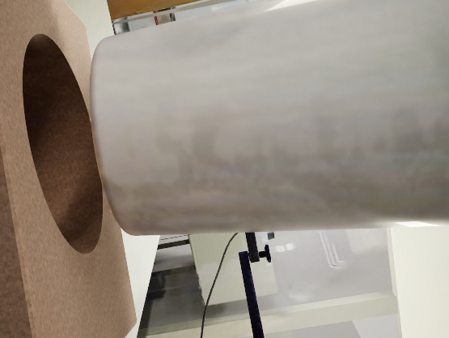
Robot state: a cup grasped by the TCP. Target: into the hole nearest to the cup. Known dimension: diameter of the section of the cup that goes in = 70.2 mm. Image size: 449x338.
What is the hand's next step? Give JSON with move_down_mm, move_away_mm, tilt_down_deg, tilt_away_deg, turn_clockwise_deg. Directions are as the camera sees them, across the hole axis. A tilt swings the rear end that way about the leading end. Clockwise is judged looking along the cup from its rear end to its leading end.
{"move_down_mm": -1.0, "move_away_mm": -0.6, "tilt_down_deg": -4, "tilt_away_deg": 2, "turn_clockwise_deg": 0}
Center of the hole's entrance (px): (69, 145)
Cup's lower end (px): (117, 138)
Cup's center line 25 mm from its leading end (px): (191, 129)
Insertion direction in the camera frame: [-0.98, 0.18, 0.08]
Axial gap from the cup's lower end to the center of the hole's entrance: 16.3 mm
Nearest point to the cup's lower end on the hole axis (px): (116, 135)
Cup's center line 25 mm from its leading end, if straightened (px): (191, 124)
